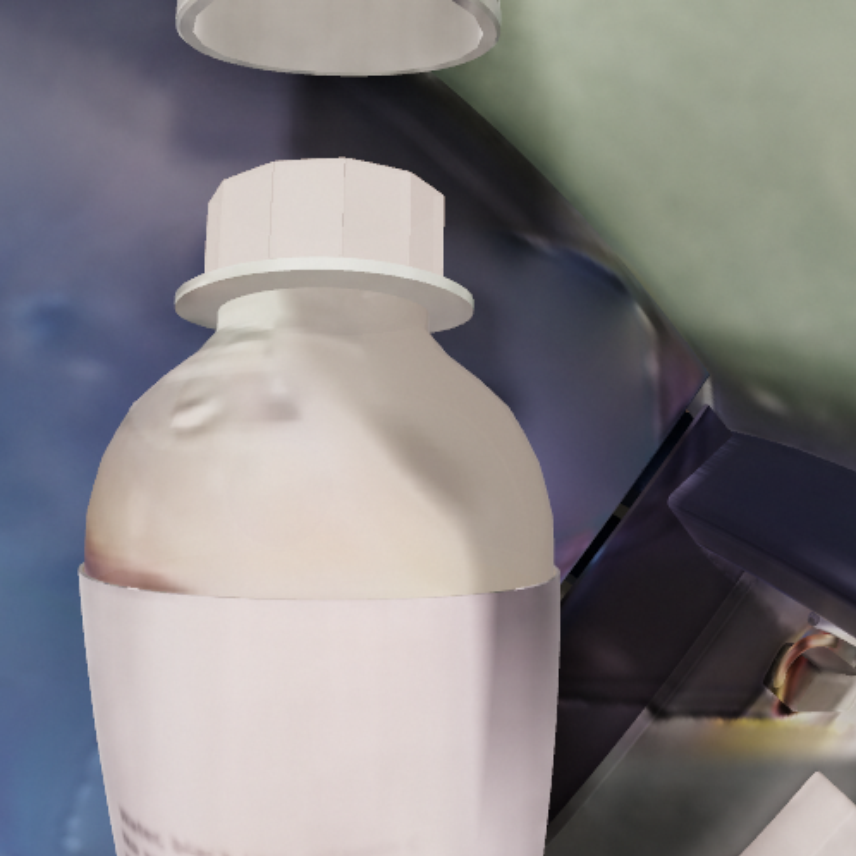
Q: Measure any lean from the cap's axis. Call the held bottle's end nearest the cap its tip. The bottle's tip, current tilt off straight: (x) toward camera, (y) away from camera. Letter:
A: y
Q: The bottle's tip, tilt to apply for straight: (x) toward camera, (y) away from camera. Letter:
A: x
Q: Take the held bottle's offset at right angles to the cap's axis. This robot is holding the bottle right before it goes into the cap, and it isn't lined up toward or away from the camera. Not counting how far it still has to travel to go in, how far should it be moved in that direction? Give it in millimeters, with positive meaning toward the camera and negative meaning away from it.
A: +14.2 mm
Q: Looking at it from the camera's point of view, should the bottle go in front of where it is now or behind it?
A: front
